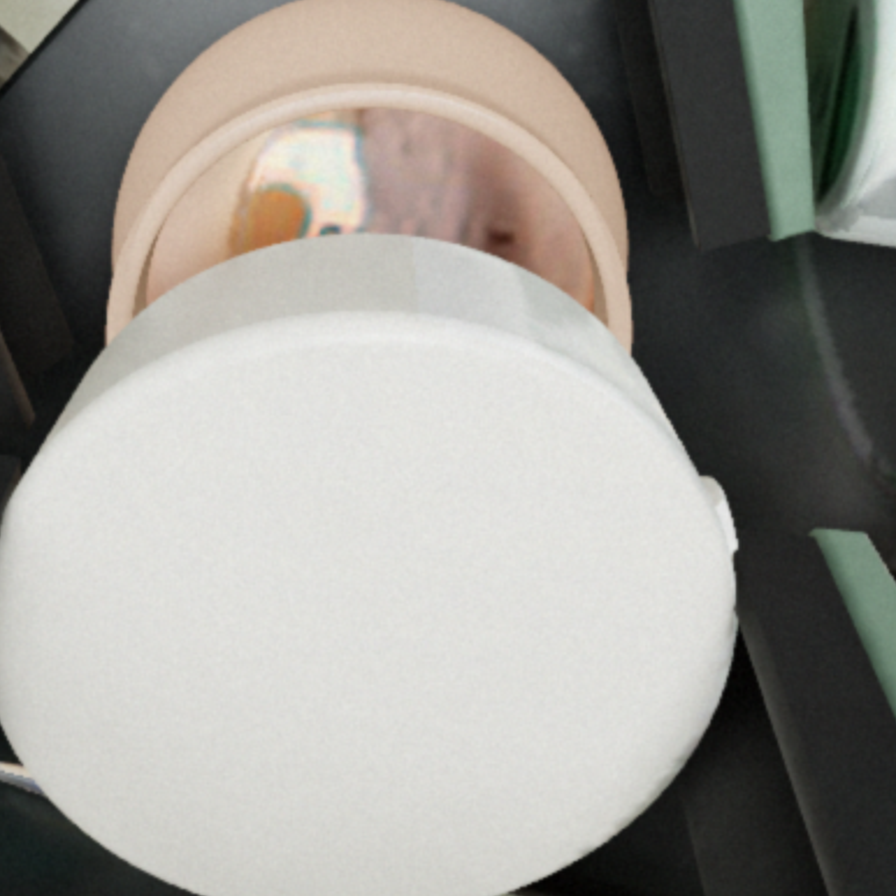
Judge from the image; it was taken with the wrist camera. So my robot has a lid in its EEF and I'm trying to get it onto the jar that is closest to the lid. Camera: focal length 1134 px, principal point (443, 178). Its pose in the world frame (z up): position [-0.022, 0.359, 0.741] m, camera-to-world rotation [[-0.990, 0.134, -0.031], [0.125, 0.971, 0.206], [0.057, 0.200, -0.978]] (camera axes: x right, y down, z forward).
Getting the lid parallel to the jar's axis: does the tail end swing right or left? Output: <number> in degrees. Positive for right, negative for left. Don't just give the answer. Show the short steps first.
Leading end at (367, 515)
10 mm back along its center line: (365, 591)
If it were straight, that would be at (366, 574)
The difference has a component of 0.1 px left
At about 12.15 px/mm, that's 0.1 / 12.15 = 0.0 mm
Its tail end leans asin(0.0 / 10) = 0° that way
Answer: 0

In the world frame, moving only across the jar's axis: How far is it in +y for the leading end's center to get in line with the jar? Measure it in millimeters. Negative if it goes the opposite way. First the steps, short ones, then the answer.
Move right ≈ 0.3 mm, along [-0.99, 0.15, 0.00]
Move away from the camera ≈ -13.9 mm, along [0.15, 0.99, 0.00]
y: 0.3 × 0.15 + -13.9 × 0.99 = -13.7 mm
Answer: -13.7

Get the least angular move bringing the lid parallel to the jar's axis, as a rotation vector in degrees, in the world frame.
[9, -1, 0]

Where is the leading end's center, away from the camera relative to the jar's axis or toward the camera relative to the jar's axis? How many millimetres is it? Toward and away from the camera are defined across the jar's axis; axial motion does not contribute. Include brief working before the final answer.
Leading end at (367, 515), jar at (372, 345)
Gap along the axis ≈ 6.3 mm
Pushed straight on, it lands at (367, 482)
Its miss has a component of 137.2 px away from the camera
Scale that way ≈ 9.86 px/mm
Offset = 137.2 / 9.86 = 13.9 mm
Answer: 13.9 mm away

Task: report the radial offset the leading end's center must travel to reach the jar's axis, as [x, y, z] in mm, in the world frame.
[-2.4, -13.7, 0.0]

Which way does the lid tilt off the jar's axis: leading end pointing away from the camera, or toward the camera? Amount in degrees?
9° toward

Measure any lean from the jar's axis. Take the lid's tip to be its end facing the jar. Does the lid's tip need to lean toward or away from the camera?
It needs to lean away from the camera.

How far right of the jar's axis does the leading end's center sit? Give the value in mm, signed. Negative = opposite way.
-0.3

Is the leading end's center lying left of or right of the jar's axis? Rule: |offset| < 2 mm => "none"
none

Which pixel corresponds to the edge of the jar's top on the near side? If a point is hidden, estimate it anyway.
(376, 79)

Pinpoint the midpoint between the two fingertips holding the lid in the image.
(368, 546)

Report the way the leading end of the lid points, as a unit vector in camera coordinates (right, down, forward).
[-0.05, -0.36, 0.93]
